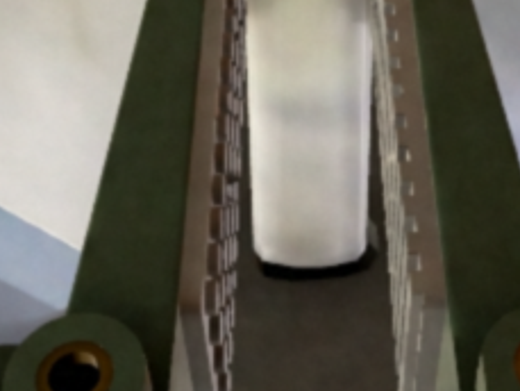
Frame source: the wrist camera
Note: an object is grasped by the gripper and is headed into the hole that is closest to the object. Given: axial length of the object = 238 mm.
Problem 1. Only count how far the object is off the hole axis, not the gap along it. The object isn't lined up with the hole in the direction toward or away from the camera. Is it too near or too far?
Too near
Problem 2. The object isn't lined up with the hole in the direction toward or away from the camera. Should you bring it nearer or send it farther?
Farther
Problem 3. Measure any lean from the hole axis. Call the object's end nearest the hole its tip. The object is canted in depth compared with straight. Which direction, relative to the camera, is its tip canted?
Away from the camera
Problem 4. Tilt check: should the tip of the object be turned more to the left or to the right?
right
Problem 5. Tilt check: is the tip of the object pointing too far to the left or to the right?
left
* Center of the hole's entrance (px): (315, 245)
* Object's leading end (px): (309, 250)
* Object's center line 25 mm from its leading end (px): (309, 183)
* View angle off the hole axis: 33°
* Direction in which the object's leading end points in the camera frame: [0.02, 0.64, 0.77]
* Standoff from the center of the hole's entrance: 11 mm
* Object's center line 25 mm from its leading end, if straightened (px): (293, 175)
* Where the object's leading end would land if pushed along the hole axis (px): (316, 278)
